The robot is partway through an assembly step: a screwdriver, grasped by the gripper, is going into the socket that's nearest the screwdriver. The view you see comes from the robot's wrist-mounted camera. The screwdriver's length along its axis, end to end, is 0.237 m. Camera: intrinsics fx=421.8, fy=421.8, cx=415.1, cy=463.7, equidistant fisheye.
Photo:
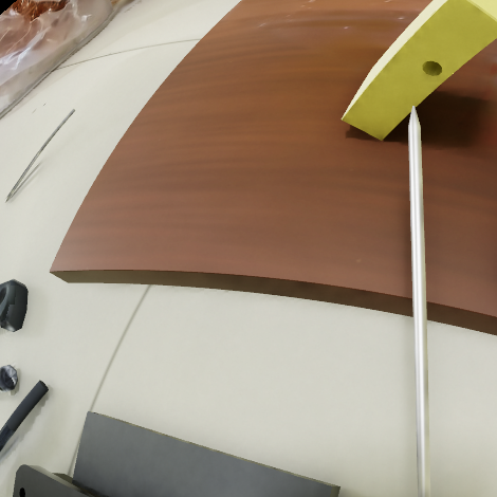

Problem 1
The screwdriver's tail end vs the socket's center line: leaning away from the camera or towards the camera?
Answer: away

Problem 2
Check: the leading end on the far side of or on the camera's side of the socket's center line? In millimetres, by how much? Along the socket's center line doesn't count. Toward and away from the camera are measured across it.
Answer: camera's side, 1.8 mm

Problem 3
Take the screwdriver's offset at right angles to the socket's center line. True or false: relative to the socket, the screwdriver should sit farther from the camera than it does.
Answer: True
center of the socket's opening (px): (432, 68)
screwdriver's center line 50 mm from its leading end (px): (417, 220)
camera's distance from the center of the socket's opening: 19.9 cm
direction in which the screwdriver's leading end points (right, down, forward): [-0.03, -0.98, -0.19]
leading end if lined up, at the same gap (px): (412, 109)
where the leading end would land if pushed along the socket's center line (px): (433, 65)
